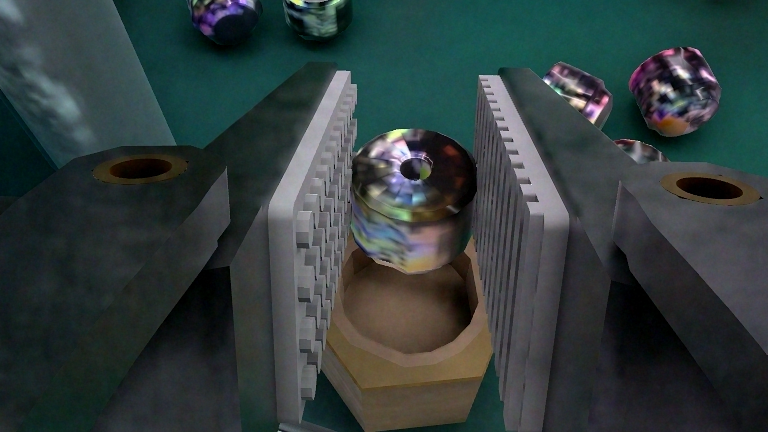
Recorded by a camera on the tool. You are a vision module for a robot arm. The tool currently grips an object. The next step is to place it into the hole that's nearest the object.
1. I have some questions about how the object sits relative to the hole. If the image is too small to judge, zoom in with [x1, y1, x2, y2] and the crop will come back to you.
[230, 112, 550, 432]
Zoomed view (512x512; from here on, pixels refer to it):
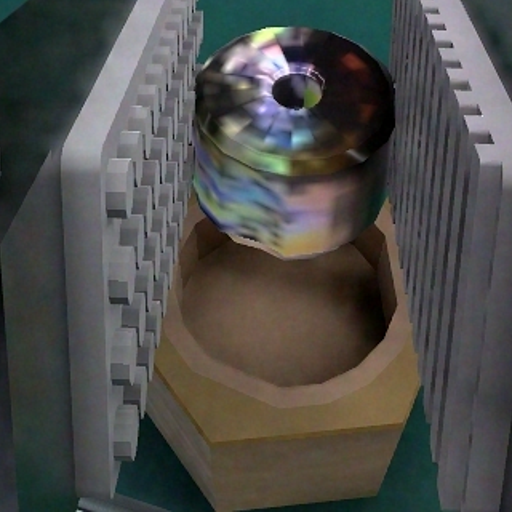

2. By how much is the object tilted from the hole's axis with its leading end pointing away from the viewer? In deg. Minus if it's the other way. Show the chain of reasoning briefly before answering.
Leading end at (287, 207)
10 mm back along its center line: (292, 140)
If it were straight, that would be at (290, 157)
The difference has a component of 18.2 px away from the viewer
At about 9.24 px/mm, that's 18.2 / 9.24 = 2.0 mm
Its top leans asin(2.0 / 10) = 12° that way, so its leading end points toward the viewer
Answer: -12

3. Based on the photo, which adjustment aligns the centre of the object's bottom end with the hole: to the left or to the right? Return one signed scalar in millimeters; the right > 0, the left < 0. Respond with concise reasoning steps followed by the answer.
Leading end at (287, 207), hole at (286, 279)
Gap along the axis ≈ 16.3 mm
Pushed straight in, it lands at (283, 274)
Its miss has a component of 4.1 px to the left
Scale that way ≈ 8.87 px/mm
Offset = 4.1 / 8.87 = 0.5 mm
Answer: 0.5

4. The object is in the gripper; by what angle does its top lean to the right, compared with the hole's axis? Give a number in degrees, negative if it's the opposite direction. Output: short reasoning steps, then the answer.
Leading end at (287, 207)
10 mm back along its center line: (292, 140)
If it were straight, that would be at (290, 157)
The difference has a component of 1.1 px to the right
At about 10.72 px/mm, that's 1.1 / 10.72 = 0.1 mm
Its top leans asin(0.1 / 10) = 1° that way, so its leading end points to the left
Answer: 1

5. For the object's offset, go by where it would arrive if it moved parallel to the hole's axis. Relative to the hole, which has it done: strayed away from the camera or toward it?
away

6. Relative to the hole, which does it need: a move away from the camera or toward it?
toward

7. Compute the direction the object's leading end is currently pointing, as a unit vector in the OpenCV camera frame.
[-0.02, 0.65, 0.76]
